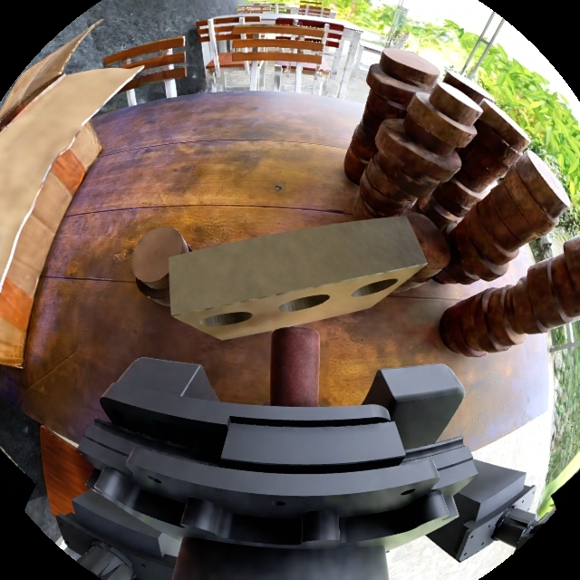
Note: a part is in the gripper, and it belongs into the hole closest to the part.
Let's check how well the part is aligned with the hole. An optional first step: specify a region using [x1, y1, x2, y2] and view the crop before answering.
[200, 270, 380, 450]
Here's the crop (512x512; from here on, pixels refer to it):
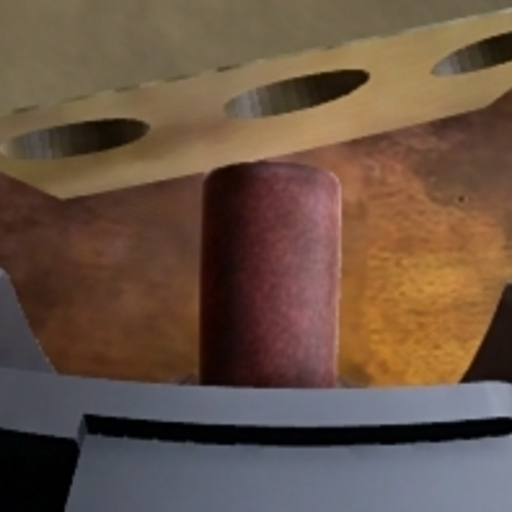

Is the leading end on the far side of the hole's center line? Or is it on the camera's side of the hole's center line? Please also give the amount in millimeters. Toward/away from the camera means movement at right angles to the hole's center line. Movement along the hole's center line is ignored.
Can't tell exactly from this view: probably between 2.0 mm to the far side and 13.0 mm to the far side. I'd look again from closer, or from another side.

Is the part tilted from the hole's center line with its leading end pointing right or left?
Right

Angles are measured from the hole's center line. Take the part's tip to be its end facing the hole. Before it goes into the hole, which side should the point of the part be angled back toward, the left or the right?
It should be angled back toward the left.

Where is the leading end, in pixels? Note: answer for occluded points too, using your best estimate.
(271, 168)

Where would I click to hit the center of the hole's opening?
(296, 96)

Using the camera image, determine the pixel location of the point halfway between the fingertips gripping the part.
(263, 389)

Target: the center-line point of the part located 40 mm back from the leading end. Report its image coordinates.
(267, 338)

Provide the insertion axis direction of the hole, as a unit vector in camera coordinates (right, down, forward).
[-0.22, -0.93, 0.30]

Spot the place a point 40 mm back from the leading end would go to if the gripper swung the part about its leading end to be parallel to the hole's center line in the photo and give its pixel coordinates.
(310, 334)

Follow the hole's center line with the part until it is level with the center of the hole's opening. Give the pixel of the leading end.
(258, 112)
